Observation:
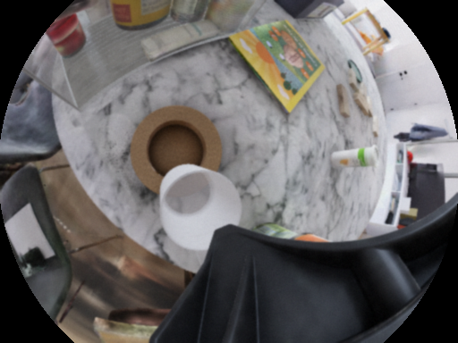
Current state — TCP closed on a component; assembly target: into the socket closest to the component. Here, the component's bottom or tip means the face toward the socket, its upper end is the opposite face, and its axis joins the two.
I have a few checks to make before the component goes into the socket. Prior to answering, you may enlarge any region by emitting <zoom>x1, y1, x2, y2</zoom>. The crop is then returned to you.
<zoom>40, 90, 280, 330</zoom>
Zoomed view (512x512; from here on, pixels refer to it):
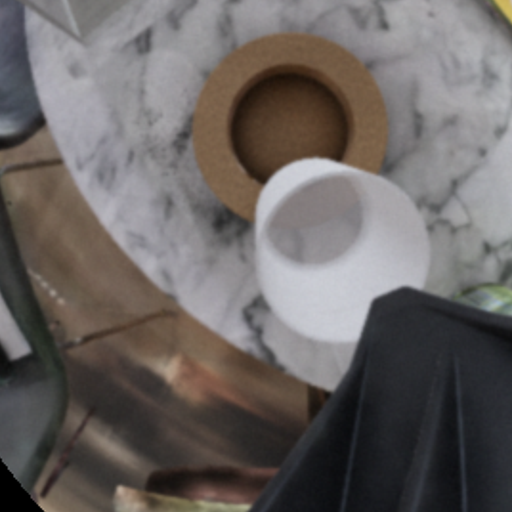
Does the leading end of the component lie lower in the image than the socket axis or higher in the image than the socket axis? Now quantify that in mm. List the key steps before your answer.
Bottom at (314, 216), socket at (291, 126)
Gap along the axis ≈ 3.3 mm
Pushed straight in, it lands at (313, 215)
Its miss has a component of 89.7 px toward the bottom of the picture
Scale that way ≈ 2.63 px/mm
Offset = 89.7 / 2.63 = 34.1 mm
=> lower, 34.1 mm
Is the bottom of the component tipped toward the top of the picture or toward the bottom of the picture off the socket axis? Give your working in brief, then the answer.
Bottom at (314, 216)
30 mm back along its center line: (331, 241)
If it were straight, that would be at (325, 228)
The difference has a component of 13.4 px toward the bottom of the picture
At about 3.37 px/mm, that's 13.4 / 3.37 = 4.0 mm
Its upper end leans asin(4.0 / 30) = 8° that way, so its bottom points toward the top of the picture
=> up
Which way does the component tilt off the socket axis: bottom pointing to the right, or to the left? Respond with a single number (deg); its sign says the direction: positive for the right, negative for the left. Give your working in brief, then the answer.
Bottom at (314, 216)
30 mm back along its center line: (331, 241)
If it were straight, that would be at (325, 228)
The difference has a component of 6.4 px to the right
At about 3.38 px/mm, that's 6.4 / 3.38 = 1.9 mm
Its upper end leans asin(1.9 / 30) = 4° that way, so its bottom points to the left
=> -4
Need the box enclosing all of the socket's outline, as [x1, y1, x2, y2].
[226, 64, 354, 192]
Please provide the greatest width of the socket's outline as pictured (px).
129 px
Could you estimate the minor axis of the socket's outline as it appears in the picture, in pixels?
127 px
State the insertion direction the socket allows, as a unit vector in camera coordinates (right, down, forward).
[-0.35, 0.01, 0.94]
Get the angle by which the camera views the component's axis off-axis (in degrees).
17°
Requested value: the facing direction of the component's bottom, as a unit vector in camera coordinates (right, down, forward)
[-0.41, -0.13, 0.90]
